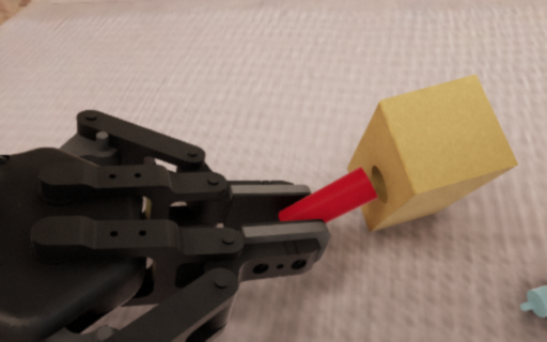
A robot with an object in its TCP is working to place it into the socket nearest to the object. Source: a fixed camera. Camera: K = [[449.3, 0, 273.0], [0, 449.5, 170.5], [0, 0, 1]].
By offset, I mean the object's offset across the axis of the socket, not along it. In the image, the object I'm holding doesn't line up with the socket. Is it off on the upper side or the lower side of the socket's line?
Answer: upper
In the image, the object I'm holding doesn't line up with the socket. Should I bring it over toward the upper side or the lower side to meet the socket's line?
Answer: lower
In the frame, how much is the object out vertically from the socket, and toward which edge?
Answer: 2.2 mm, toward the top edge
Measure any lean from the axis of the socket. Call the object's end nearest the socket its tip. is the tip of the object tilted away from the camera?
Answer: no
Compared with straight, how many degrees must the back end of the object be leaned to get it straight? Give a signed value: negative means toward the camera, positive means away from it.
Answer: -12°
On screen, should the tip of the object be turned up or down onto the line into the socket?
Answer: down
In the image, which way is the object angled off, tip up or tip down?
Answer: Tip up
